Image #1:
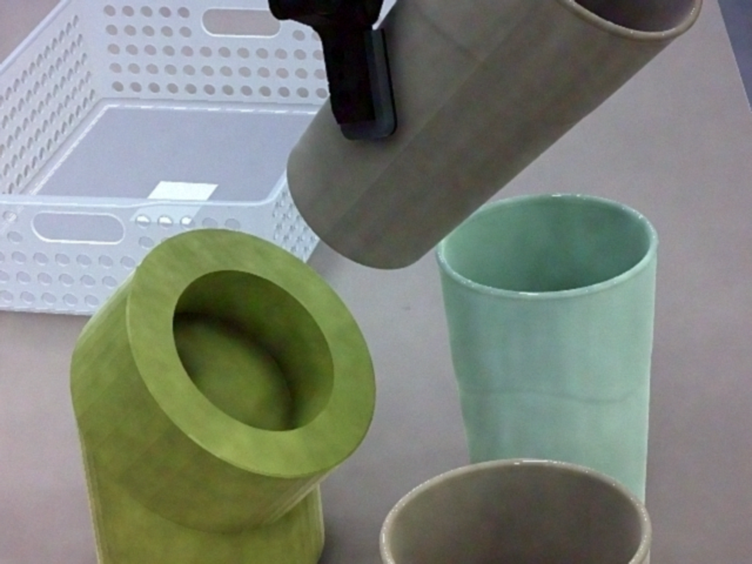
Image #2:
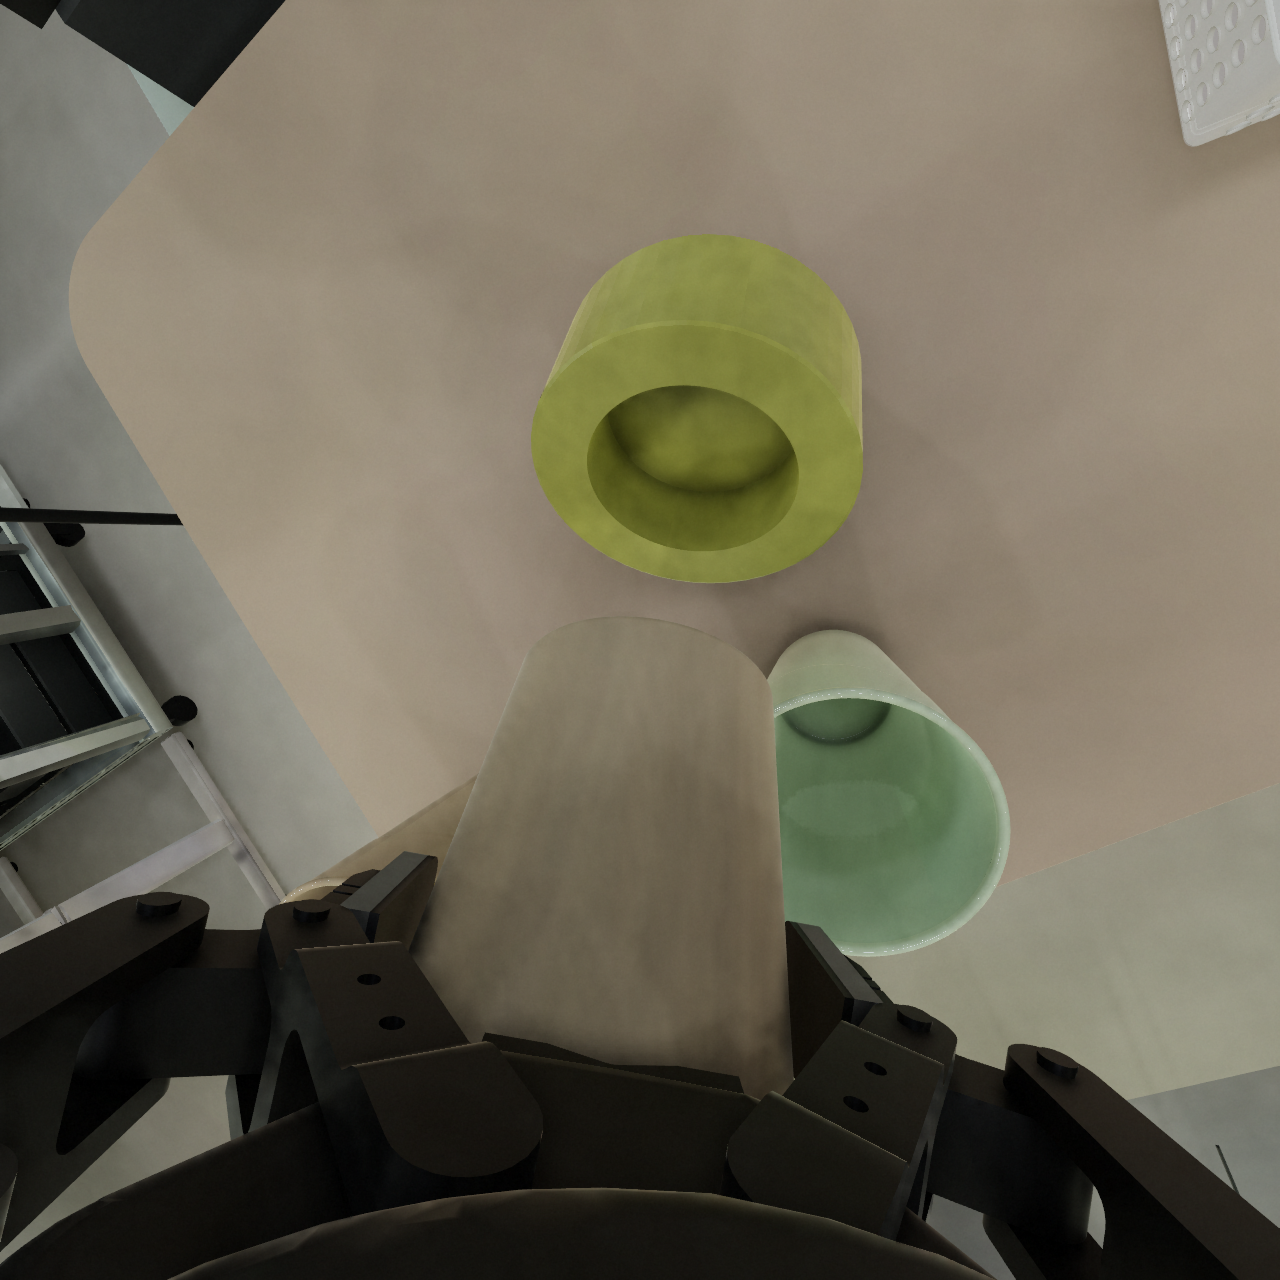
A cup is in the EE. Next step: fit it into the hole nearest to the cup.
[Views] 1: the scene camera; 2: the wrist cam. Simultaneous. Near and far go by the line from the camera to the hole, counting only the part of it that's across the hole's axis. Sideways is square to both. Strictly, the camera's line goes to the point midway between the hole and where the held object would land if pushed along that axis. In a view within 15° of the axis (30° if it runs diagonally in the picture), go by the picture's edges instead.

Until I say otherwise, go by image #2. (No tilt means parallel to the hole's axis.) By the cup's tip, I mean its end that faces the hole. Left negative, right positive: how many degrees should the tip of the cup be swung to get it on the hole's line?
1.7°
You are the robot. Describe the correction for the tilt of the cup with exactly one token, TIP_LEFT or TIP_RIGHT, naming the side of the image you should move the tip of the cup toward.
TIP_RIGHT
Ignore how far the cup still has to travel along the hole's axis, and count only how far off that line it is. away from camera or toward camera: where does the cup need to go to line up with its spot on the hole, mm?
away from camera, 12.6 mm
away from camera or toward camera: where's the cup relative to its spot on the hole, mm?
toward camera, 12.6 mm
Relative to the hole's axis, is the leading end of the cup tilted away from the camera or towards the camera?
Away
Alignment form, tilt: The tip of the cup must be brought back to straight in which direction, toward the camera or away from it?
The tip must be brought back 2.2° toward the camera.
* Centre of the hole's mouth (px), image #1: (254, 349)
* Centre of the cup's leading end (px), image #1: (358, 201)
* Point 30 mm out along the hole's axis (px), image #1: (291, 312)
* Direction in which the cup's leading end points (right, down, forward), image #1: [-0.52, 0.55, 0.66]
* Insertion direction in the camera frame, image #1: [-0.52, 0.51, 0.69]
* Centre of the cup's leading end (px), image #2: (646, 690)
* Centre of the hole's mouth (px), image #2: (690, 479)
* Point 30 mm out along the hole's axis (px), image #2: (678, 541)
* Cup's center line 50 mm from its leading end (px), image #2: (613, 886)
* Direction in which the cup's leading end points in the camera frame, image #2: [0.14, -0.80, 0.58]
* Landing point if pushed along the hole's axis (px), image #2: (693, 451)
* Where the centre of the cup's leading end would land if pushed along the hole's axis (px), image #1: (238, 324)
